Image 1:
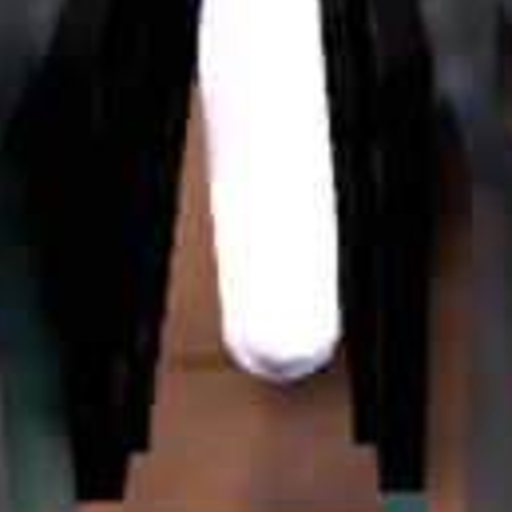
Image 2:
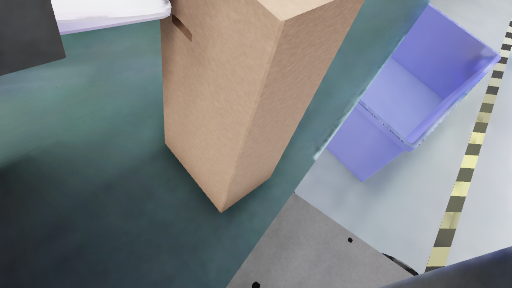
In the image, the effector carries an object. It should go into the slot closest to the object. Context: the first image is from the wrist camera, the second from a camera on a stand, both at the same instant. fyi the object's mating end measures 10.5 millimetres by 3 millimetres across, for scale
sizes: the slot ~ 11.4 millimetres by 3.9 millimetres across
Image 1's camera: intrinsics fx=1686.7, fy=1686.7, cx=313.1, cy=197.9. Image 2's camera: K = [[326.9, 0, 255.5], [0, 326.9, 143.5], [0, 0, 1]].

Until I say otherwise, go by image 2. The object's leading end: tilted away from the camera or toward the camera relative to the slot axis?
Away
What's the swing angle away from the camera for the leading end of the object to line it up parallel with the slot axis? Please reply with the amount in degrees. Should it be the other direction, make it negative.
-7
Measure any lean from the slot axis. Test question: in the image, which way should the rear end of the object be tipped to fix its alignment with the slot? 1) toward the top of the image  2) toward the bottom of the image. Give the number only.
2
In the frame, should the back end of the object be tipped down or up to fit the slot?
down
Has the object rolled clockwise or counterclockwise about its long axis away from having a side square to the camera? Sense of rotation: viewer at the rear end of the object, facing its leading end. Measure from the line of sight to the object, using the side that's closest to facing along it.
Clockwise
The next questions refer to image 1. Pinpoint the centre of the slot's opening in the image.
[227, 361]
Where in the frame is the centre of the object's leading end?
[284, 370]
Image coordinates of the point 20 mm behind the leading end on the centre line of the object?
[272, 188]
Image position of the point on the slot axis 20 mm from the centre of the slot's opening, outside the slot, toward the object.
[213, 166]
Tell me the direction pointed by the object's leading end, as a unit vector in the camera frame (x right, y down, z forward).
[0.04, 0.84, 0.54]
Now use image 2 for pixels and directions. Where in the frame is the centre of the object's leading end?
[167, 3]
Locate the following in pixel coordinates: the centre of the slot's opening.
[181, 27]
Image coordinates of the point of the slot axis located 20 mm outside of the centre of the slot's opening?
[125, 46]
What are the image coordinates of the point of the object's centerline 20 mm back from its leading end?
[106, 9]
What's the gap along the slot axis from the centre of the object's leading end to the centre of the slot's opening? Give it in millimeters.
1.6 mm
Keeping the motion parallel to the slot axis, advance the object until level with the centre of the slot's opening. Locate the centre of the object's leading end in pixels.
[172, 2]
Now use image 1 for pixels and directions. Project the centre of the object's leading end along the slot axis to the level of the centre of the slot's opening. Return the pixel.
[285, 386]
